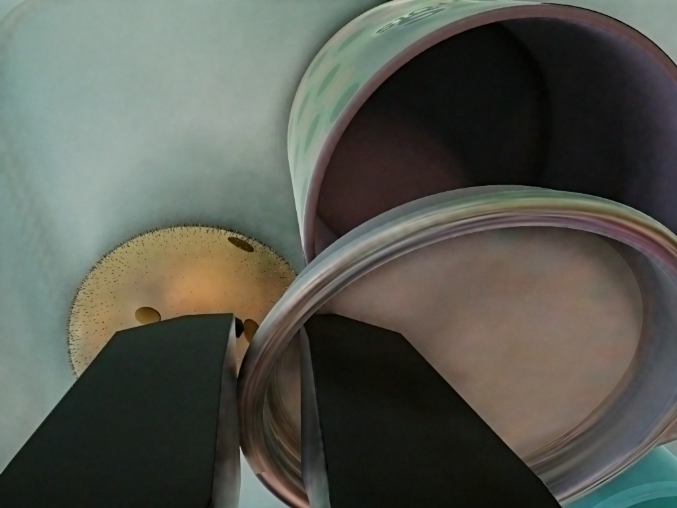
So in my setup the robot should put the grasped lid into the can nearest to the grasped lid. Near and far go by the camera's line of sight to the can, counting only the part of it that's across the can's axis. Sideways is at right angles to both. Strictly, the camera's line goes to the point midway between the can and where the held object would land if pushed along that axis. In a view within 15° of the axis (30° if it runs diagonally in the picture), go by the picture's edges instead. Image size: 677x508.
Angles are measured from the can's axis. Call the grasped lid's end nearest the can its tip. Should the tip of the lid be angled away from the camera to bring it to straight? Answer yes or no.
yes
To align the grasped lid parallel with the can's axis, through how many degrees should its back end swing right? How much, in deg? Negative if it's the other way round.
7
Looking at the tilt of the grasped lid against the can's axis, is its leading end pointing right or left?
right
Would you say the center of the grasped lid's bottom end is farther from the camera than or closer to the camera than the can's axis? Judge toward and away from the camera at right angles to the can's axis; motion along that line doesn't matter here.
farther
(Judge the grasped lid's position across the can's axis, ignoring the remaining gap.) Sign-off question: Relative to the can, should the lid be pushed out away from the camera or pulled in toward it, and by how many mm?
In toward the camera, 7.8 mm
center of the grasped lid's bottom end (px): x=460, y=358
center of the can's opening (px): x=511, y=228
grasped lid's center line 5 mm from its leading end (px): x=470, y=384
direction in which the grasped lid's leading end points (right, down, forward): [-0.12, -0.58, 0.80]
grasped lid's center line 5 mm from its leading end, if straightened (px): x=470, y=378
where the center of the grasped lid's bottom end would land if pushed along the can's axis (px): x=443, y=328
